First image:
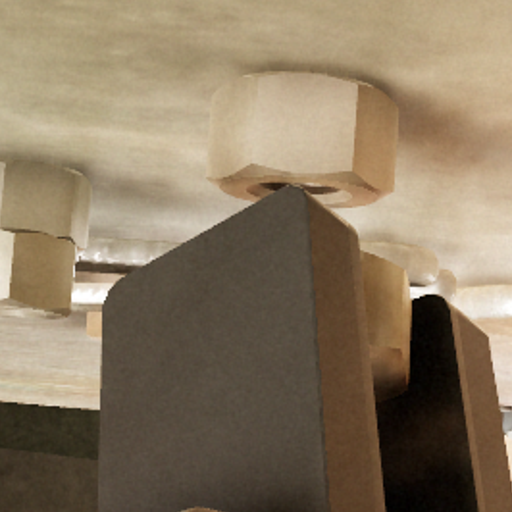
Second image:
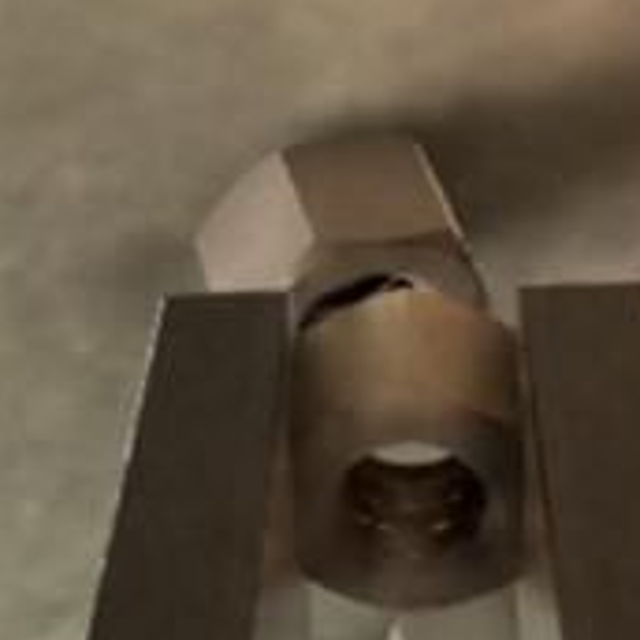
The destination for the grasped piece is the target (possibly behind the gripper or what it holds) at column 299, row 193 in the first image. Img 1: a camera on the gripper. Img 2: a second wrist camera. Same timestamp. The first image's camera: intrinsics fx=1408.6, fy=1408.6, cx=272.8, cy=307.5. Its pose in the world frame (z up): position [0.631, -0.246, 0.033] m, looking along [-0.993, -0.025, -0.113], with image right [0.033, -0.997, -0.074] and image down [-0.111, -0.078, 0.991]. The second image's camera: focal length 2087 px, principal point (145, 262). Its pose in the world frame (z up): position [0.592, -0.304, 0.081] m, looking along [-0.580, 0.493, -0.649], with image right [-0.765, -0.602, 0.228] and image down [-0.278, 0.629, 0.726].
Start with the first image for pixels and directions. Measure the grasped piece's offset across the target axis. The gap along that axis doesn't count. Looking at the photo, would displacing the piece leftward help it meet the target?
Yes
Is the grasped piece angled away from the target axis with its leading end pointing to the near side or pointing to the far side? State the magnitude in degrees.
23° to the far side
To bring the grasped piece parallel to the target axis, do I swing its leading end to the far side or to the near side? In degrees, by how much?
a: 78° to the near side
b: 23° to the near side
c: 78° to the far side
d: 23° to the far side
b
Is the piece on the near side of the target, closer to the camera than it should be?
Yes
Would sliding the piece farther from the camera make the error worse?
No
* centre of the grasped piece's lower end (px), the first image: (323, 287)
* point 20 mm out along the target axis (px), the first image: (282, 426)
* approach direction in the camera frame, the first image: [0.07, -0.99, 0.11]
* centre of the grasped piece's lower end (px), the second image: (409, 401)
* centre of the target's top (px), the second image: (364, 327)
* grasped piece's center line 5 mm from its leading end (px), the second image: (410, 462)
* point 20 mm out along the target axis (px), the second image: (480, 617)
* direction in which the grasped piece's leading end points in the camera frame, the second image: [0.10, -0.58, 0.81]
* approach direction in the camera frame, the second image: [-0.23, -0.73, 0.65]
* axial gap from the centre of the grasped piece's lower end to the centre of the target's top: 8 mm
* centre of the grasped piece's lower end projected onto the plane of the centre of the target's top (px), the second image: (364, 289)
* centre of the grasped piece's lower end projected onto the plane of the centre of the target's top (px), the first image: (330, 190)
